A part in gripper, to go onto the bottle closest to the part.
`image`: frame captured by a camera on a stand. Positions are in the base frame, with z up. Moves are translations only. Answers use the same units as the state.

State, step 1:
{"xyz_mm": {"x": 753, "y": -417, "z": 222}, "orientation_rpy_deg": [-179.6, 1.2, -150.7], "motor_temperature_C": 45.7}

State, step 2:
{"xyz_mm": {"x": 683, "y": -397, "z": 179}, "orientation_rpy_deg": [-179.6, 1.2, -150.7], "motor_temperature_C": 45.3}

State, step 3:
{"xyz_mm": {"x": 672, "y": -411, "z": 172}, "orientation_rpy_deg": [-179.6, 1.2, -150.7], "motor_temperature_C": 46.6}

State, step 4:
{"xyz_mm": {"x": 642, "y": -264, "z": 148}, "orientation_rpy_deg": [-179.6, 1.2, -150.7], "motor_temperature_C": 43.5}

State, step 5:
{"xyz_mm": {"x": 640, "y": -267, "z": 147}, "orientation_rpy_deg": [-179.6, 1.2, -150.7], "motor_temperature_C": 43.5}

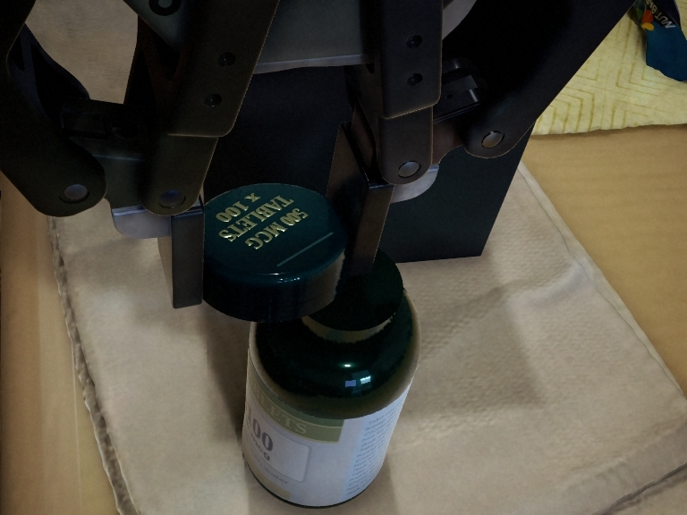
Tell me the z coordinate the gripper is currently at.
147
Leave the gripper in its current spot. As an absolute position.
{"x": 640, "y": -267, "z": 147}
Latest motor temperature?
43.5 C
